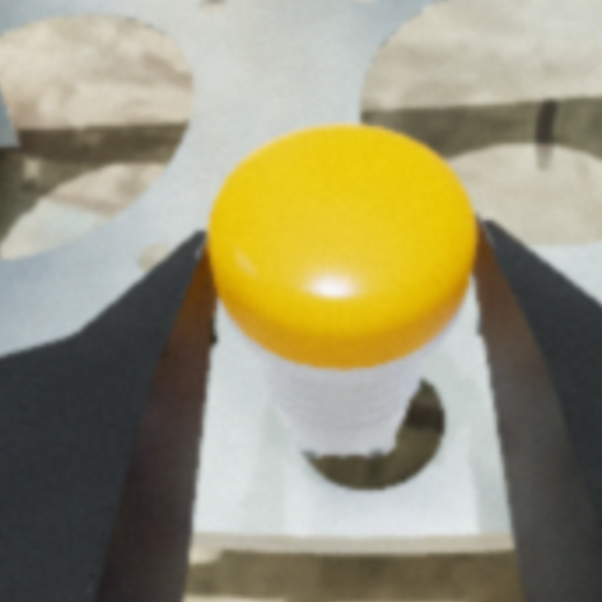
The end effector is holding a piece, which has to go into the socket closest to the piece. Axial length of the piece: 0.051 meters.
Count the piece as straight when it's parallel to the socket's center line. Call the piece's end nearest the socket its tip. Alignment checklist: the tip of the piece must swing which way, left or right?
right
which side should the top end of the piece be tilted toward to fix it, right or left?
left
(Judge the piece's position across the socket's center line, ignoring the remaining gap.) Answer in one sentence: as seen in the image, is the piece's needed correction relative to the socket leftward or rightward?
Its needed correction is rightward.
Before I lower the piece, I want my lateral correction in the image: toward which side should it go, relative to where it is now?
The right.
